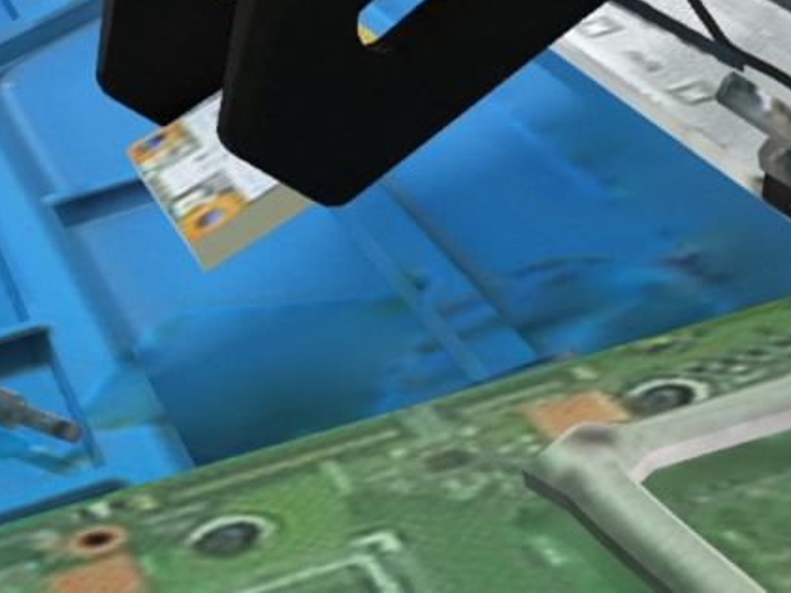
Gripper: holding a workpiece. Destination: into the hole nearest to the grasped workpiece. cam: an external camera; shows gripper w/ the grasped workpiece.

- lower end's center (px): (286, 150)
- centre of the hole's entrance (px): (283, 333)
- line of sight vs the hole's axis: 66°
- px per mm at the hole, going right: 9.7
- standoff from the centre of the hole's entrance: 20.0 mm
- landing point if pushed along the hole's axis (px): (327, 326)

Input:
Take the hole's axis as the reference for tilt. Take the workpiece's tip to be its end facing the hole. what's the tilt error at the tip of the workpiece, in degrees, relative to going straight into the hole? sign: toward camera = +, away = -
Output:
-2°

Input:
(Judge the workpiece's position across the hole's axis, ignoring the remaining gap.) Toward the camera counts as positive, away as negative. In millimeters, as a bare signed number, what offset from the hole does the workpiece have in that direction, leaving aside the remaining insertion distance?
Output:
0.9

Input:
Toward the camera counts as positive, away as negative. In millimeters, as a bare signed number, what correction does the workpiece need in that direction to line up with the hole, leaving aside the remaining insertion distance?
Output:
-0.9
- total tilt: 14°
